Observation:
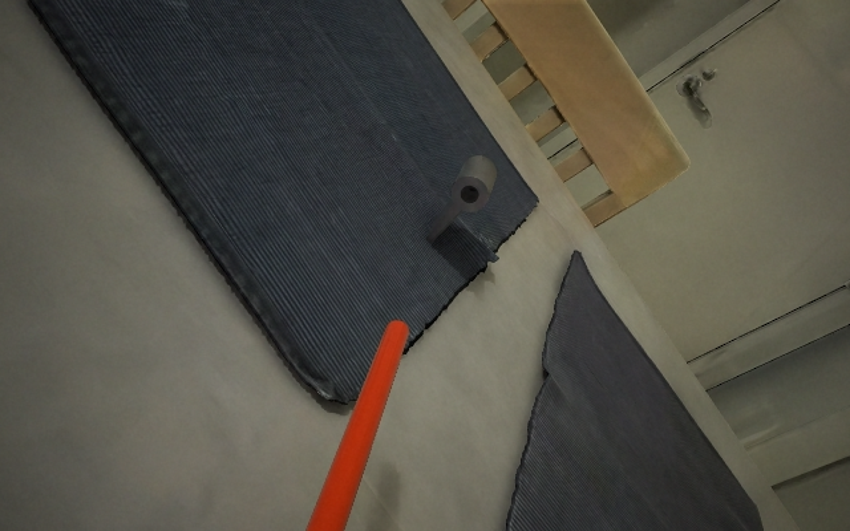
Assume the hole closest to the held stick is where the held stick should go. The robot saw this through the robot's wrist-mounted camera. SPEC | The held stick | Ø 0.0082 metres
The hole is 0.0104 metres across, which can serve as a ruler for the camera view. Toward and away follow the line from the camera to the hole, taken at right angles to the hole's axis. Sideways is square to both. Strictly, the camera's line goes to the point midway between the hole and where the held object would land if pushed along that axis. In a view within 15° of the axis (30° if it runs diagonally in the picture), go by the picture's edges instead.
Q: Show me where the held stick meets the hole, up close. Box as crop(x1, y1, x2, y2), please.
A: crop(280, 120, 590, 430)
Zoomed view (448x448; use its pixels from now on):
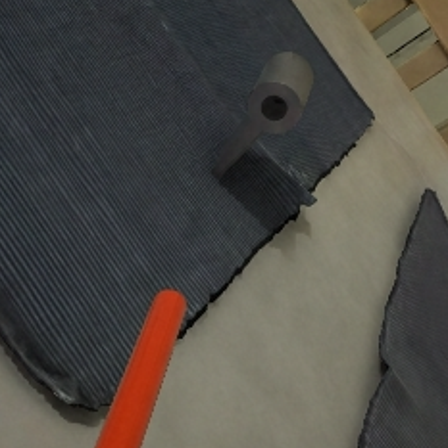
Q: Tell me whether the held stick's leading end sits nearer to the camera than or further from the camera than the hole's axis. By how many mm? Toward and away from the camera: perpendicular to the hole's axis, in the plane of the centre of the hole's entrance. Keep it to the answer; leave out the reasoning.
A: 8.1 mm nearer
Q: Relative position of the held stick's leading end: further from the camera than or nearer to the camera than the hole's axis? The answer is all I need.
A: Nearer
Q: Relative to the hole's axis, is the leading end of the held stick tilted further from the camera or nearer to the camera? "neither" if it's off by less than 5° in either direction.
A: neither
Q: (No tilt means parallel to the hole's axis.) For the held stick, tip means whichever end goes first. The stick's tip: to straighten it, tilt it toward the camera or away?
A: Toward, by 3°.
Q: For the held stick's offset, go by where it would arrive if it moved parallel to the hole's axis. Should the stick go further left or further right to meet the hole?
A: right
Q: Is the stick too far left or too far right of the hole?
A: left
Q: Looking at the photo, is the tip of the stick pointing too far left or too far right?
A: It's pointing too far left.
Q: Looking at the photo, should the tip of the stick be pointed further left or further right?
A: It should be pointed further right.
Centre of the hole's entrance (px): x=274, y=108
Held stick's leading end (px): x=170, y=303
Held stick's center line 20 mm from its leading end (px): x=154, y=348
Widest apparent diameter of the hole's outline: 27 px
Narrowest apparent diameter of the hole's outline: 25 px
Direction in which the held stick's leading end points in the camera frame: [0.14, -0.40, 0.90]
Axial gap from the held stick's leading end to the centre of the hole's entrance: 164.3 mm
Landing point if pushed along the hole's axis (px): x=273, y=86
